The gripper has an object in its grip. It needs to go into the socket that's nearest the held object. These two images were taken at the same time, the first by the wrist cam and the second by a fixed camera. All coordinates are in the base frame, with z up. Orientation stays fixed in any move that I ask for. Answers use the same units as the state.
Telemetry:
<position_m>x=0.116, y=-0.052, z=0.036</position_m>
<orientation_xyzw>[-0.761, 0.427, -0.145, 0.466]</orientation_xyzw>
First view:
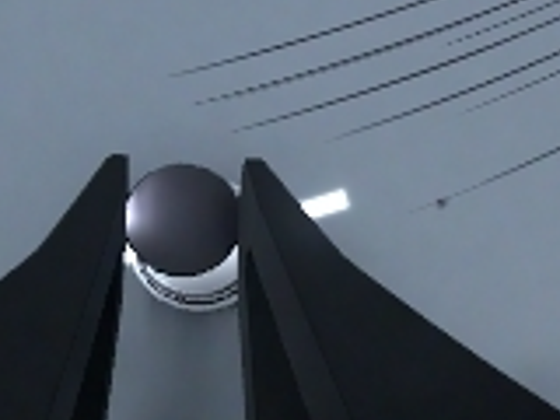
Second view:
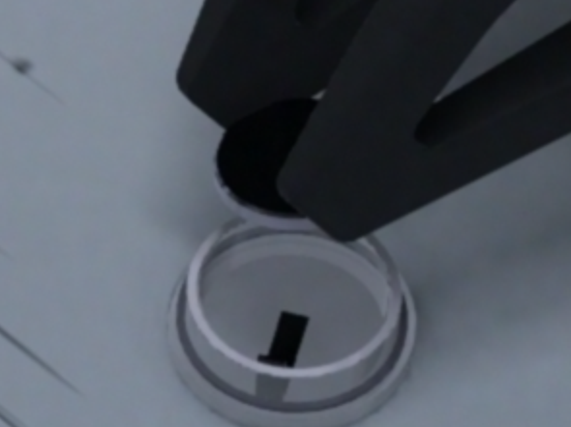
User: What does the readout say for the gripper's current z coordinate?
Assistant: 0.036 m
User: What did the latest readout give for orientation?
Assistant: [-0.761, 0.427, -0.145, 0.466]
